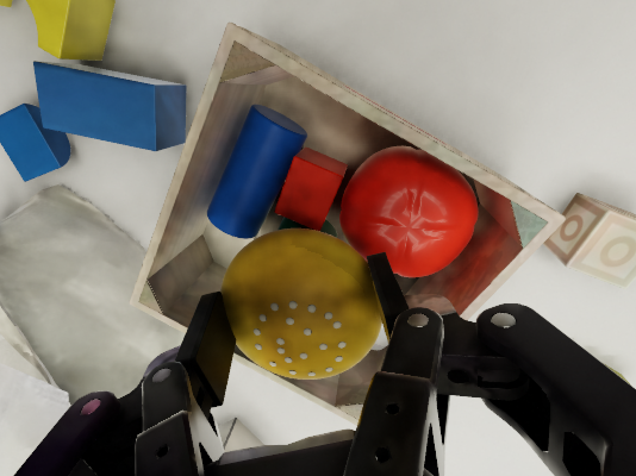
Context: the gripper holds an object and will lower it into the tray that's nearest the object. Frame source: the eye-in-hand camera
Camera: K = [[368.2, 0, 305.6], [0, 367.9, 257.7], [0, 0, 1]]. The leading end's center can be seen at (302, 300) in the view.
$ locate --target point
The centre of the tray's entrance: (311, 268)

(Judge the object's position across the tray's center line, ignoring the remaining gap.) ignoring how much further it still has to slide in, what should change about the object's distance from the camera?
make it closer
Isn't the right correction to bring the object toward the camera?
Yes
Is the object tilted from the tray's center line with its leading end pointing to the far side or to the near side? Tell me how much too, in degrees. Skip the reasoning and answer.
0°
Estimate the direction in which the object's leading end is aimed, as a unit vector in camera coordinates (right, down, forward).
[0.18, -0.42, 0.89]
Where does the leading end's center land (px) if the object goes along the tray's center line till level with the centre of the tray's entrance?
(304, 295)
